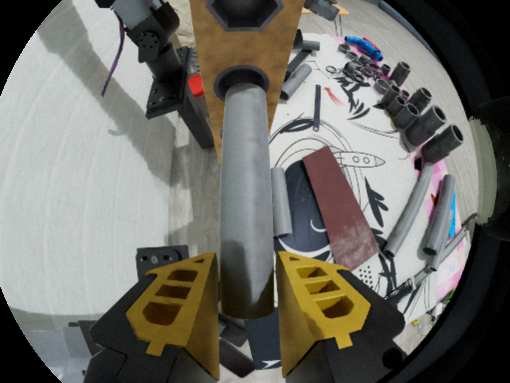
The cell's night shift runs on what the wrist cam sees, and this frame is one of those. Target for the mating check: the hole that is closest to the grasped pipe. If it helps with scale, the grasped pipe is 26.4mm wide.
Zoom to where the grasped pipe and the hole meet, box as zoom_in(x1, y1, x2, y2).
zoom_in(150, 0, 400, 250)
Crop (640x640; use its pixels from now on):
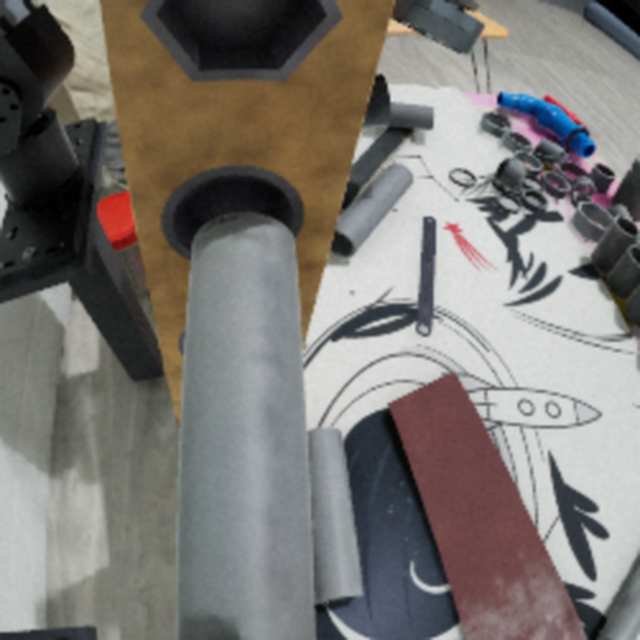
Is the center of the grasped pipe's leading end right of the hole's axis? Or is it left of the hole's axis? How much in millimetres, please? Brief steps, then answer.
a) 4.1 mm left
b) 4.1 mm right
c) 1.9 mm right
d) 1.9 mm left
Leading end at (243, 247), hole at (233, 221)
Gap along the axis ≈ 4.8 mm
Pushed straight in, it lands at (242, 235)
Its miss has a component of 7.5 px right
Scale that way ≈ 3.88 px/mm
Offset = 7.5 / 3.88 = 1.9 mm
=> c
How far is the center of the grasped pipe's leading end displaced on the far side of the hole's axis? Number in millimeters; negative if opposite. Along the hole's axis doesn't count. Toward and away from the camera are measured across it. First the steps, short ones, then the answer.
Leading end at (243, 247), hole at (233, 221)
Gap along the axis ≈ 4.8 mm
Pushed straight in, it lands at (242, 235)
Its miss has a component of 14.9 px away from the camera
Scale that way ≈ 2.72 px/mm
Offset = 14.9 / 2.72 = 5.5 mm
=> 5.5
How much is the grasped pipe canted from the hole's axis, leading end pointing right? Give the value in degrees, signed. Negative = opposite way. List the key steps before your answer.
Leading end at (243, 247)
50 mm back along its center line: (243, 424)
If it were straight, that would be at (264, 420)
The difference has a component of 21.8 px left
At about 4.81 px/mm, that's 21.8 / 4.81 = 4.5 mm
Its rear end leans asin(4.5 / 50) = 5° that way, so its leading end points right
=> 5
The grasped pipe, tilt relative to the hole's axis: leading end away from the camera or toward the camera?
Toward
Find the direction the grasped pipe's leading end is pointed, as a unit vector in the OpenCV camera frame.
[-0.02, -0.97, 0.25]
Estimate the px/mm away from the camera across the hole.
2.8
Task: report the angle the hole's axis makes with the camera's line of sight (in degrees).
42°
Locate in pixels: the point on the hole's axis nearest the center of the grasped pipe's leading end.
(234, 233)
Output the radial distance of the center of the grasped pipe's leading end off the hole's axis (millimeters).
5.8 mm
